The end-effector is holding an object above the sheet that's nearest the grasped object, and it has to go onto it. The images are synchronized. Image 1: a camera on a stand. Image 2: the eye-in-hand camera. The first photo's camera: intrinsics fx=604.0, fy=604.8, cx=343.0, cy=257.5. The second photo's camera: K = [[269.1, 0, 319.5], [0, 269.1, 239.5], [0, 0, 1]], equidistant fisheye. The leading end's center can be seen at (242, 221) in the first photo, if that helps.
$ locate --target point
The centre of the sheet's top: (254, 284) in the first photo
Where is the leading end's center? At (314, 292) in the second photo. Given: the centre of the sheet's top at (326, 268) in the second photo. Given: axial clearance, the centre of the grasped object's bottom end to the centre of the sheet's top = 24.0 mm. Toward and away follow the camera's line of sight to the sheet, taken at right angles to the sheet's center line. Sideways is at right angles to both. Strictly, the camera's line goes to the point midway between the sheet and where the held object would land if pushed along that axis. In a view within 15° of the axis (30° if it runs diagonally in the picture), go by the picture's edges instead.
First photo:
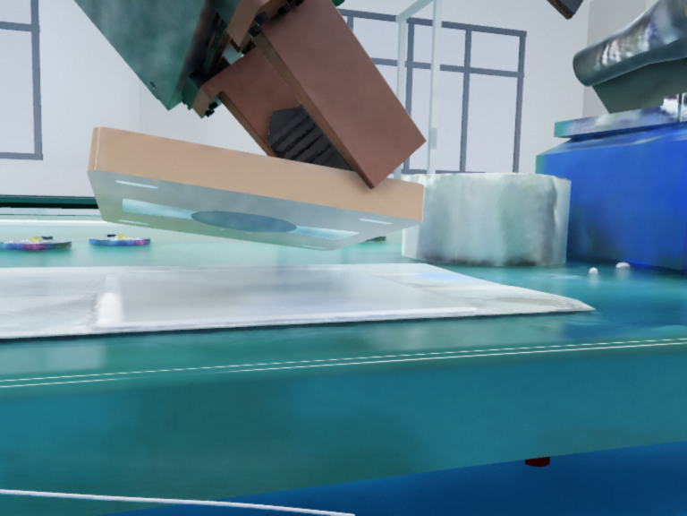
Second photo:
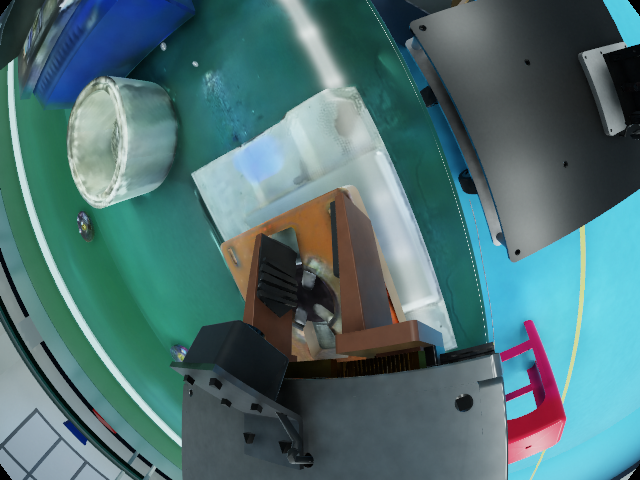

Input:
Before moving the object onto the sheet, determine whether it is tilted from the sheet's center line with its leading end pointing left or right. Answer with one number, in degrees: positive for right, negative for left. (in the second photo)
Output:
13
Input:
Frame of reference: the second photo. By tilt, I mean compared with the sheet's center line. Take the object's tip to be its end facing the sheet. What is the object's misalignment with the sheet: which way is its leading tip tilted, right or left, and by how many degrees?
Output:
Right, 13 degrees
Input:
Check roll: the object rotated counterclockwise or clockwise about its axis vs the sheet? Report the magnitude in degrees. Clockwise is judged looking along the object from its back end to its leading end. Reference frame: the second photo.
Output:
1° clockwise
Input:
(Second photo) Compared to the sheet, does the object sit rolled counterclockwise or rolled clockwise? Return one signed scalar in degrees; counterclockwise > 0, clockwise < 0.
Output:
-1
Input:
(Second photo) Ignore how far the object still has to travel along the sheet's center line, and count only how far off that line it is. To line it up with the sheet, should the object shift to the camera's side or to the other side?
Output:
the camera's side
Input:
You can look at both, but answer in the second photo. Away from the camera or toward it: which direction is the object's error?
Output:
Away from the camera.
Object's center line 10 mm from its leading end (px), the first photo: (245, 196)
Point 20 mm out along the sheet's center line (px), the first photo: (255, 232)
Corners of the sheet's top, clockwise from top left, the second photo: (186, 177), (350, 76), (458, 347), (310, 383)
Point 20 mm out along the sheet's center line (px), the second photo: (320, 281)
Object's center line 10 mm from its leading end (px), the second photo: (307, 299)
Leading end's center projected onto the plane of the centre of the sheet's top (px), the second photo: (322, 275)
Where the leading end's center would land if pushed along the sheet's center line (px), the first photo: (242, 282)
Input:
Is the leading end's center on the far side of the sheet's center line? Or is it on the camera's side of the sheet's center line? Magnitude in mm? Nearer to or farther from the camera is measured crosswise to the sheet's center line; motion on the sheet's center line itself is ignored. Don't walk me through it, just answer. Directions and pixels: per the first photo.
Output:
4.4 mm to the far side
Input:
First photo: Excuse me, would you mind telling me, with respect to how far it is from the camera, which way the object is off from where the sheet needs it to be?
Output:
Too far from the camera
